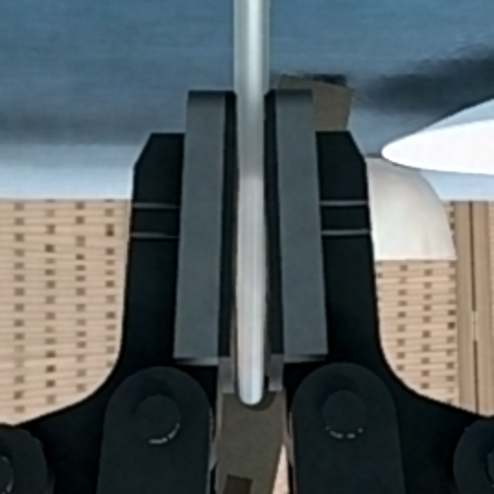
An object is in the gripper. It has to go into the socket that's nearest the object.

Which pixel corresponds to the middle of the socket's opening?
(257, 392)
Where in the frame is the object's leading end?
(250, 393)
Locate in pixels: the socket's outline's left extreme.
(238, 392)
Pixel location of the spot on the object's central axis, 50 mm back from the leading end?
(250, 318)
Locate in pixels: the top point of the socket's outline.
(257, 373)
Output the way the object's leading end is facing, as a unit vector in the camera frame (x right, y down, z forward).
[-0.04, 0.55, 0.83]
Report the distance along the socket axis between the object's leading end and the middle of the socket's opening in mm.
Can't tell exactly when looking along the axis: roughly 2 to 29 mm. A side view would settle it.
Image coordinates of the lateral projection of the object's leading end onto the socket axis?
(257, 400)
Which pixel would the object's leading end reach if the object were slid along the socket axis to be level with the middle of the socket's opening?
(251, 386)
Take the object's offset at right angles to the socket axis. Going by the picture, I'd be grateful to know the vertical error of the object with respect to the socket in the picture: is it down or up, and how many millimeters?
Up, 1.7 mm
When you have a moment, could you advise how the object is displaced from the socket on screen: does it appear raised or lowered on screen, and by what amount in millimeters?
Raised, 1.7 mm
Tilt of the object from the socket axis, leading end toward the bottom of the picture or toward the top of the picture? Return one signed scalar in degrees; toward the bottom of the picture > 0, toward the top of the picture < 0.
26
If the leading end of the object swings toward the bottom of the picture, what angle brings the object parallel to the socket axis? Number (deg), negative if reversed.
-26
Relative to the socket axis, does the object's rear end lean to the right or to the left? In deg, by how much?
0 degrees
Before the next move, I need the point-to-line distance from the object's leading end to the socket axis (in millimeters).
2.4 mm
